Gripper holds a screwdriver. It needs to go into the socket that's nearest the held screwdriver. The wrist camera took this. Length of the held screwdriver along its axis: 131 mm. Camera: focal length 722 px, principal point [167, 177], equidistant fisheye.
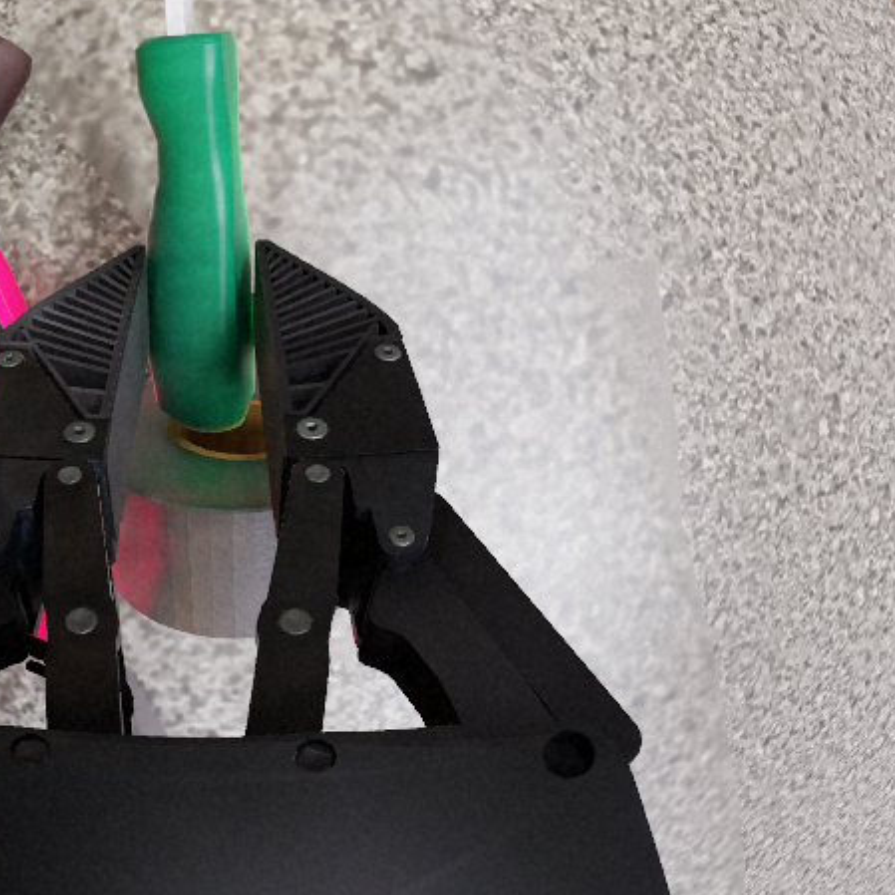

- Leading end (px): [210, 421]
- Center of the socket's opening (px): [237, 427]
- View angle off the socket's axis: 61°
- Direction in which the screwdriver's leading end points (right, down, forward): [0.07, 0.97, 0.22]
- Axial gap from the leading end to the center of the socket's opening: 2.1 mm
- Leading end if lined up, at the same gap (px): [236, 420]
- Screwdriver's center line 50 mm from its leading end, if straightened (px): [201, 228]
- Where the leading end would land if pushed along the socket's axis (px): [211, 428]
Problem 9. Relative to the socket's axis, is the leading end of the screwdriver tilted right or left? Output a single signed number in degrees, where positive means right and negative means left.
0
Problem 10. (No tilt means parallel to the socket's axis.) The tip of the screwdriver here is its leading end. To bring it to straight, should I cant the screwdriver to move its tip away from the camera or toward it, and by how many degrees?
Tip toward the camera, 4°
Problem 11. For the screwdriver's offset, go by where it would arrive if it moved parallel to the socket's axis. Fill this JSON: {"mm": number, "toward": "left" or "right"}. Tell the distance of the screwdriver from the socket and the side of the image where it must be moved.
{"mm": 6.5, "toward": "right"}
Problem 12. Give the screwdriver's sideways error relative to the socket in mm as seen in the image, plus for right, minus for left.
-6.5 mm
